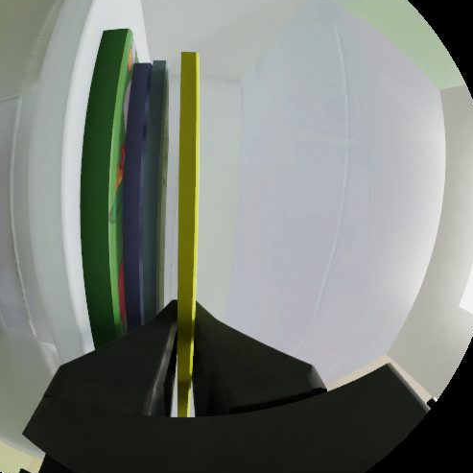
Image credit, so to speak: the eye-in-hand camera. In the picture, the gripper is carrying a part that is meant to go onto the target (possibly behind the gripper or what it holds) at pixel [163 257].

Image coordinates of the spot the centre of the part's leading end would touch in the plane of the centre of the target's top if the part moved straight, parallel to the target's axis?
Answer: (163, 283)
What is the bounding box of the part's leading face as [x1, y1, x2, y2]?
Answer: [177, 51, 181, 457]
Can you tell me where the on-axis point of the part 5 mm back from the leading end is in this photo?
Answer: (186, 284)
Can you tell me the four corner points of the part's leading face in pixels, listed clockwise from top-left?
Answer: (181, 51), (181, 146), (179, 335), (177, 457)
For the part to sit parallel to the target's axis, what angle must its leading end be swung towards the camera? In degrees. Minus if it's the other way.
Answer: 3.9
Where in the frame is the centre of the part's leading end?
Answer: (179, 284)
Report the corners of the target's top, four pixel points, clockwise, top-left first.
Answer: (170, 60), (163, 427), (164, 316), (168, 140)
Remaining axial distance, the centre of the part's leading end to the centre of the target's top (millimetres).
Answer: 11 mm
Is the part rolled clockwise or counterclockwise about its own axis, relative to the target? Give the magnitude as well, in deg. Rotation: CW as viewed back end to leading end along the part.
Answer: 0.2° counterclockwise
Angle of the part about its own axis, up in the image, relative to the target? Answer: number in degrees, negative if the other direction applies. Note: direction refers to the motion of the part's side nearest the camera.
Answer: -0.2
